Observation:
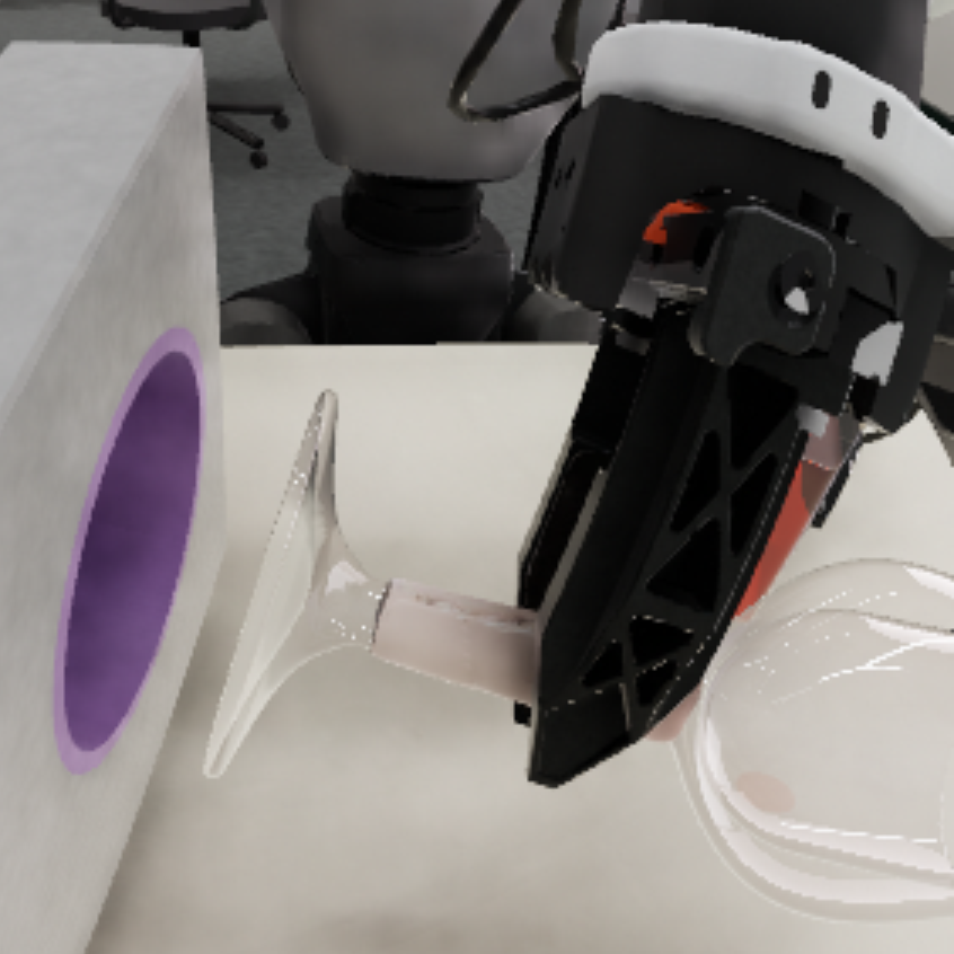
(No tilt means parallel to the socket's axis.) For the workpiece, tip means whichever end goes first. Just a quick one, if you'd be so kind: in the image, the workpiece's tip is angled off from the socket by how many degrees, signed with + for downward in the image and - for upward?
-4°
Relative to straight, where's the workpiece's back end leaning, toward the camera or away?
It's leaning away from the camera.
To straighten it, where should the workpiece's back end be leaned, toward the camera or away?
It should be leaned toward the camera.
